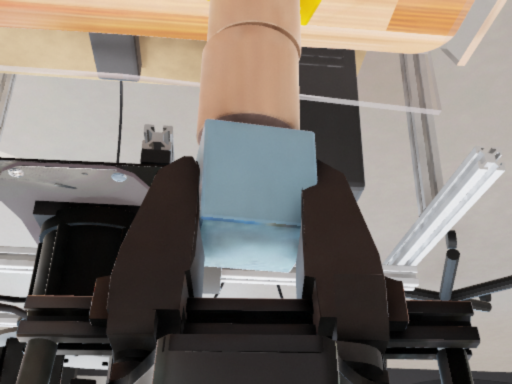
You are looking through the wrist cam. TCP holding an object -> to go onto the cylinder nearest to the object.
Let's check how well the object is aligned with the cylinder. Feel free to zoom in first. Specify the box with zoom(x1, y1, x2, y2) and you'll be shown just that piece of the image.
zoom(140, 30, 370, 260)
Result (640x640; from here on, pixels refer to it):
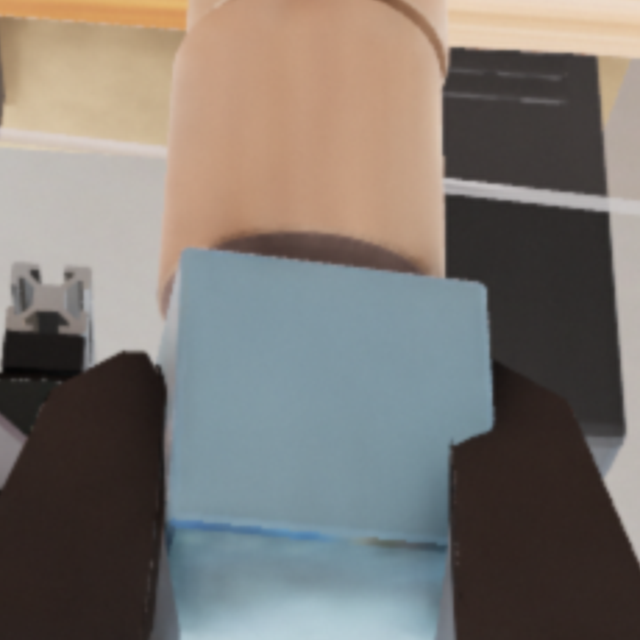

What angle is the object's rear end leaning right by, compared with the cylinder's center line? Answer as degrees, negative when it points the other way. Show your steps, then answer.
Leading end at (305, 346)
20 mm back along its center line: (303, 524)
If it were straight, that would be at (301, 527)
The difference has a component of 1.3 px right
At about 10.56 px/mm, that's 1.3 / 10.56 = 0.1 mm
Its rear end leans asin(0.1 / 20) = 0° that way
Final answer: 0

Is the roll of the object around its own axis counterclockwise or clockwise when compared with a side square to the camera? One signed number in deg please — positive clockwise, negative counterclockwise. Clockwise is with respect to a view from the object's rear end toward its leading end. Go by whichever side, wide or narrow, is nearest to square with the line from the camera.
+11

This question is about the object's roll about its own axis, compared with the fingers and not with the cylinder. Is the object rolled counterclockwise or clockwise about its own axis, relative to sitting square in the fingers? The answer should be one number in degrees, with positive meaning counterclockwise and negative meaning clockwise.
-11

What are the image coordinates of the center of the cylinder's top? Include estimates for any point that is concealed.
(301, 312)

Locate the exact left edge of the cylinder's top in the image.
(155, 309)

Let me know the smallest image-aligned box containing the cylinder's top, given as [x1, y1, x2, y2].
[156, 228, 447, 384]

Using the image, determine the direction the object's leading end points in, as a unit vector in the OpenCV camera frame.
[0.01, -0.87, 0.48]

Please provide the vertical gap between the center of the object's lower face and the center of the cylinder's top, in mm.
3.4 mm

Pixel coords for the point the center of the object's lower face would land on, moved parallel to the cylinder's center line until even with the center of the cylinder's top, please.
(306, 317)
